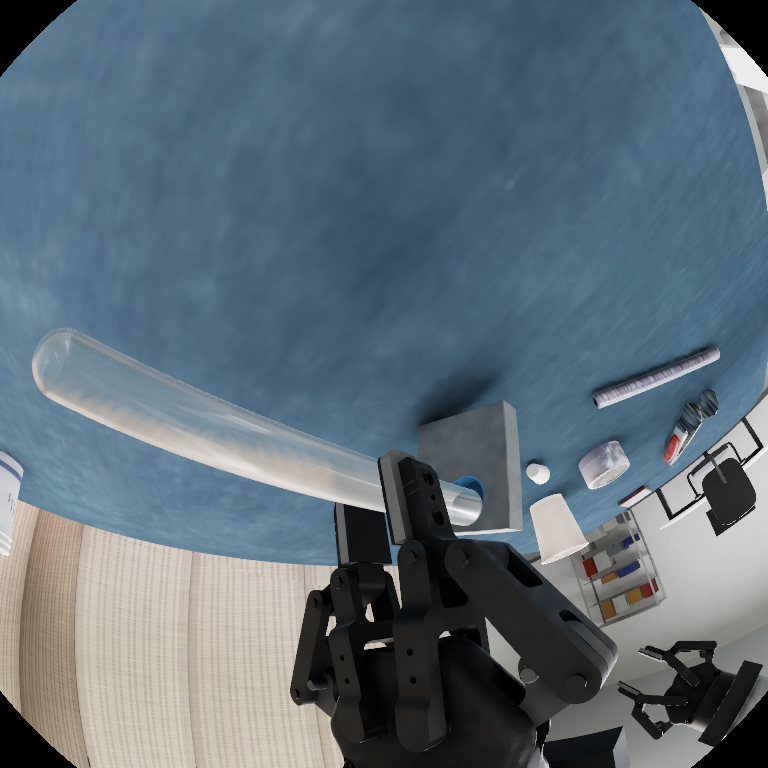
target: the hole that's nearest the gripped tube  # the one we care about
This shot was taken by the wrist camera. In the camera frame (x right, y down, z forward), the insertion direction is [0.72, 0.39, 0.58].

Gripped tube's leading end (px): (466, 507)
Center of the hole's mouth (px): (465, 497)
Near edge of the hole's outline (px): (482, 501)
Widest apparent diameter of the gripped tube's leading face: 38 px
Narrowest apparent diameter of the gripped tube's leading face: 31 px
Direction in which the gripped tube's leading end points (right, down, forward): [0.71, 0.39, 0.58]
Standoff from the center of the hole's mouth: 8.8 mm
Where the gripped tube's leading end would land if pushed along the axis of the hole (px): (474, 509)
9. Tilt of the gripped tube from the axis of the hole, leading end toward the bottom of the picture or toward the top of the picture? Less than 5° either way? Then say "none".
none
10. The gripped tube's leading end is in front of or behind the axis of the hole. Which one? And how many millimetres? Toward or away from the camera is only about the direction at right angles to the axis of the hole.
8.5 mm in front
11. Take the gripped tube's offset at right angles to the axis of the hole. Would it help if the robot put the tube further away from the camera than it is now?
Yes
